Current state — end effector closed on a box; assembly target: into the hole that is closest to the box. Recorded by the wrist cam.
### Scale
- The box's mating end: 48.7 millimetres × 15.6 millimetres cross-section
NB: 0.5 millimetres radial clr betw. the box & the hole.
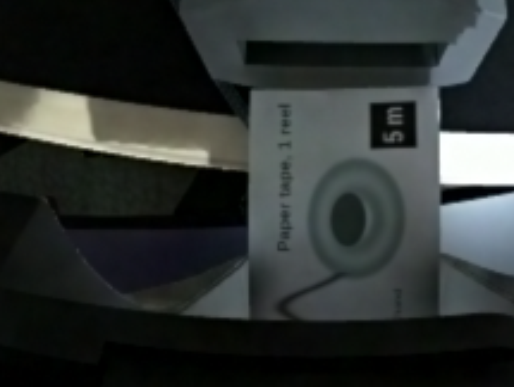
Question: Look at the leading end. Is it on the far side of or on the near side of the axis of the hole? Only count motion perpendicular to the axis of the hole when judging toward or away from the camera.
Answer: Far side
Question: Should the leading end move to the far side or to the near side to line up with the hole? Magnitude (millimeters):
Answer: 18.8 mm to the near side
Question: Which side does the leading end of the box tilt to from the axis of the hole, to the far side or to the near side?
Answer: Near side
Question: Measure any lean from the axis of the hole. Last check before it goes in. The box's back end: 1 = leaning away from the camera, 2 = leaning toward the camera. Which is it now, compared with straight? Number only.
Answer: 1
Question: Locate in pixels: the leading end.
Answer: [343, 90]
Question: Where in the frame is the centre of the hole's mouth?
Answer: [342, 55]
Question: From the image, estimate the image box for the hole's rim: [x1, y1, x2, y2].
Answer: [235, 39, 449, 67]
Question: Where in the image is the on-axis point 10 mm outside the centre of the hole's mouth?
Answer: [341, 94]
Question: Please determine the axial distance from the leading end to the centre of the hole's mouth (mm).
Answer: 2.8
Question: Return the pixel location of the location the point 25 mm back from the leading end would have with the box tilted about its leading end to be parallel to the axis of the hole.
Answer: [343, 181]
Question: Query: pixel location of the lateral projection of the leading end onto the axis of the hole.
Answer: [341, 65]
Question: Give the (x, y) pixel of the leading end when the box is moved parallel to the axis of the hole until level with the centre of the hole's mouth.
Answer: [343, 80]
